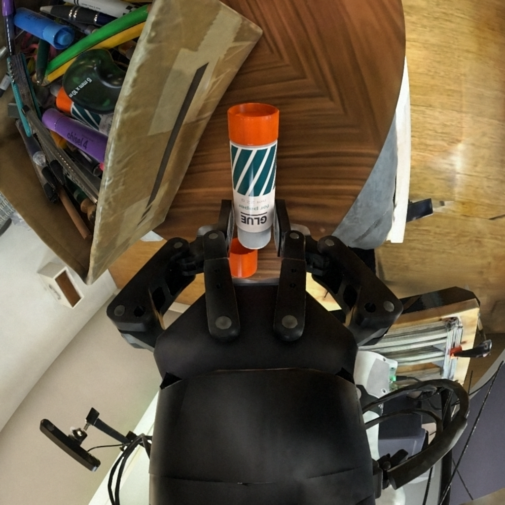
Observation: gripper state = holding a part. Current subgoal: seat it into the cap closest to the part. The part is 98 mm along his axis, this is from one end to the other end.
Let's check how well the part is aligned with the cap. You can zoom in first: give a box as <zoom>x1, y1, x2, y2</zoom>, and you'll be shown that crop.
<zoom>140, 110, 350, 320</zoom>
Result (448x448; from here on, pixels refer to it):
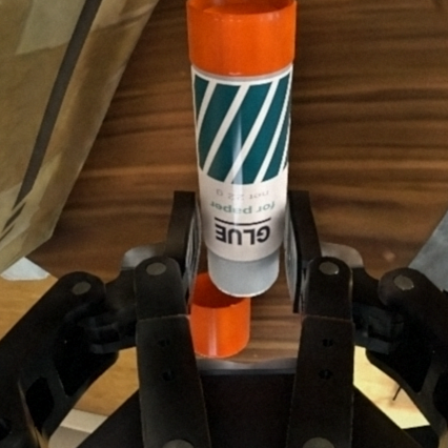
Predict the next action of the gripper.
Swing the part's tail end 13° away from the viewer, pivoting on its leading end. Move the part 10 mm to the left and 17 mm away from the viewer. Then push it straight in.
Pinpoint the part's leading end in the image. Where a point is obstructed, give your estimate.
(243, 275)
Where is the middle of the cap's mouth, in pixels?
(216, 289)
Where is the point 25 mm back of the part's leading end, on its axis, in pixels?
(243, 220)
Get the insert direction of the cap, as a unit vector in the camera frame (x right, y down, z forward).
[0.00, 0.82, 0.58]
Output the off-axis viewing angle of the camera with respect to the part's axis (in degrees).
45
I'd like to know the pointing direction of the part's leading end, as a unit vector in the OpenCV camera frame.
[0.01, 0.67, 0.75]
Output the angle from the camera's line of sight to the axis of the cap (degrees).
56
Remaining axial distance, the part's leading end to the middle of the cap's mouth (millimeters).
17 mm
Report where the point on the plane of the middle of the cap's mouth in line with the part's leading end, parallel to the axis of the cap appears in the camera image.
(243, 314)
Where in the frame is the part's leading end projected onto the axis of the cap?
(215, 251)
